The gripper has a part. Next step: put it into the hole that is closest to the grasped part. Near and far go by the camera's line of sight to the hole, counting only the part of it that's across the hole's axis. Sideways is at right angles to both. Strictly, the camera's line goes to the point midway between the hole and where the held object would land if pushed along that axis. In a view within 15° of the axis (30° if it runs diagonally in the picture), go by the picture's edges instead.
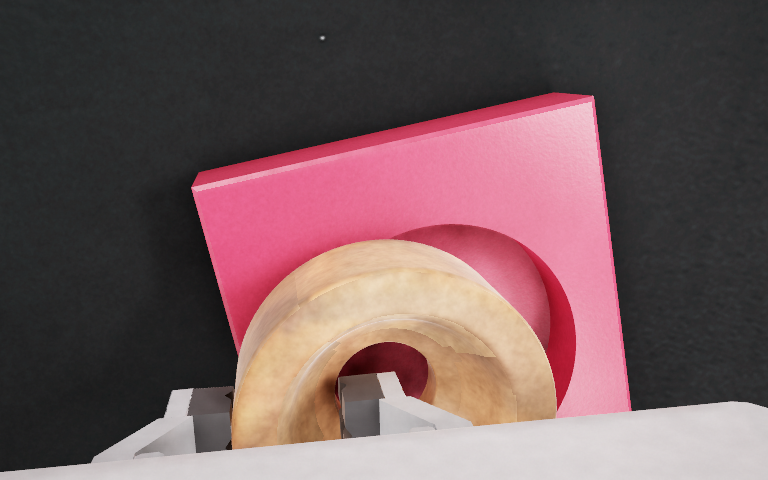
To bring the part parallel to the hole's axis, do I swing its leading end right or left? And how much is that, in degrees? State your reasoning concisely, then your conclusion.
Leading end at (380, 375)
10 mm back along its center line: (386, 390)
If it were straight, that would be at (387, 390)
The difference has a component of 0.7 px left
At about 3.82 px/mm, that's 0.7 / 3.82 = 0.2 mm
Its tail end leans asin(0.2 / 10) = 1° that way, so its leading end points right
Answer: left, 1°

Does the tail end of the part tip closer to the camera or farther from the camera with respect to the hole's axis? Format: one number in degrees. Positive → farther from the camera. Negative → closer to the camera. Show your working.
If it were straight, the part would be seen about 26° from end-on
It's seen about 26° from end-on
Its tail end leans 26 - 26 = 0°
Answer: 0
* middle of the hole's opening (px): (444, 361)
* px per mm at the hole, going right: 3.6
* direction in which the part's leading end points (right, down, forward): [-0.16, -0.23, 0.96]
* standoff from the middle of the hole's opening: 0.8 mm
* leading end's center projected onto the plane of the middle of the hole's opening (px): (380, 373)
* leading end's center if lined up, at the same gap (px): (444, 362)
